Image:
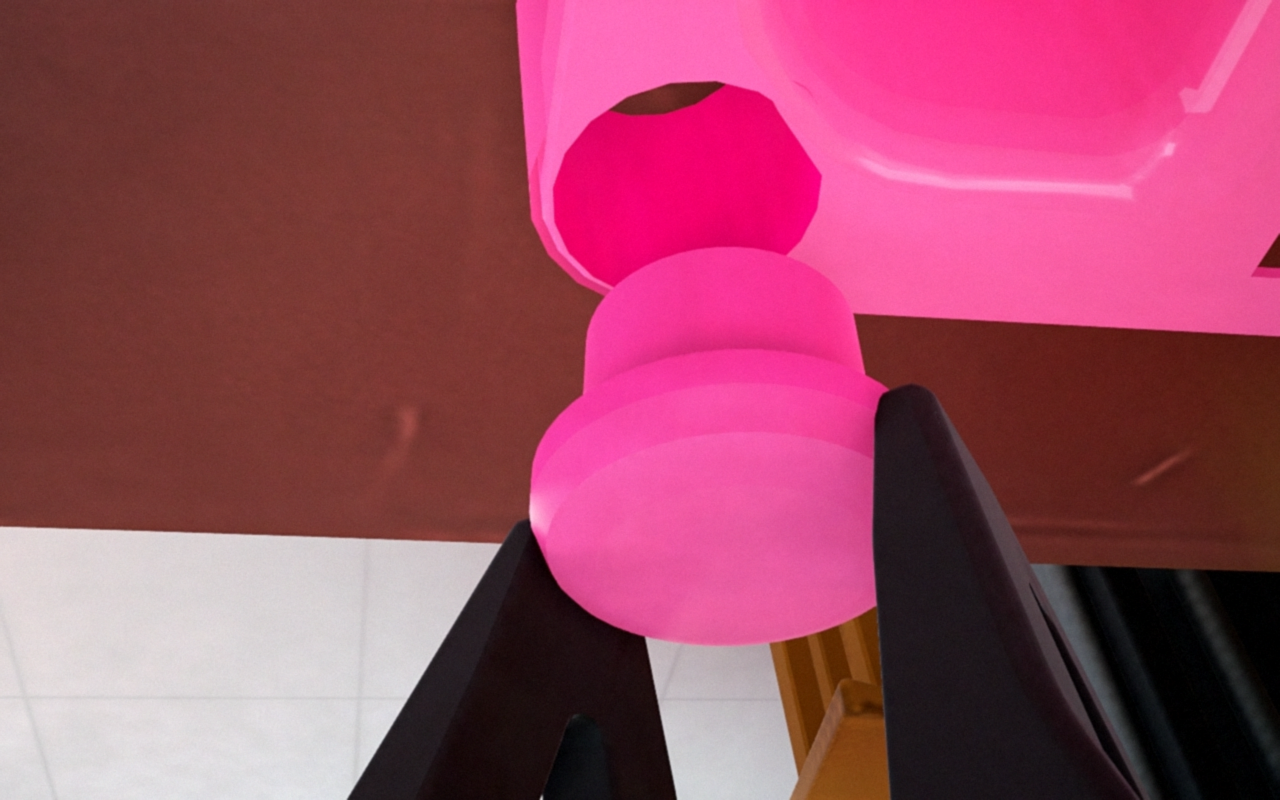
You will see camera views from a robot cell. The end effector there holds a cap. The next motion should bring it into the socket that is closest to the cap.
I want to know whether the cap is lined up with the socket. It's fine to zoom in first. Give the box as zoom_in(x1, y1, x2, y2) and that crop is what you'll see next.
zoom_in(340, 60, 1080, 800)
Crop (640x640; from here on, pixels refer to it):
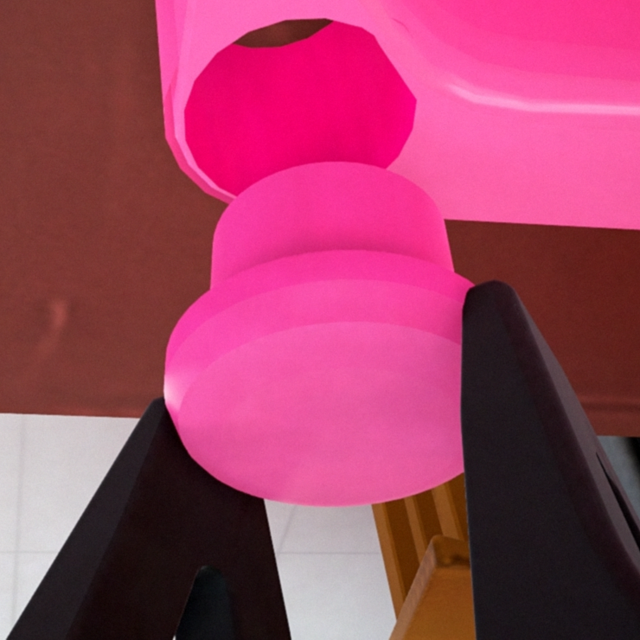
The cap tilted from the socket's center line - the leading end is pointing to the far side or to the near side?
Near side
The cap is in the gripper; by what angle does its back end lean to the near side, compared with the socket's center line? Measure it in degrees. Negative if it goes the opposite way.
-2
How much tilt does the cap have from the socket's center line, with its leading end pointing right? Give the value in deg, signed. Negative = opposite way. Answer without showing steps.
6
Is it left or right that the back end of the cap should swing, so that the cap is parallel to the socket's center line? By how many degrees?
6° right
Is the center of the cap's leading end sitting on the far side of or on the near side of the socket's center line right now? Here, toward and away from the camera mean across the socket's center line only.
Far side
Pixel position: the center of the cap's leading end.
(329, 247)
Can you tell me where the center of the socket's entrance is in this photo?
(300, 119)
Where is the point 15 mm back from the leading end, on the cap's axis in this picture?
(338, 375)
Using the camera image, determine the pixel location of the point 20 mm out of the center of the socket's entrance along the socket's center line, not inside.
(329, 255)
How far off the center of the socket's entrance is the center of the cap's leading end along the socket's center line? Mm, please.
15.8 mm
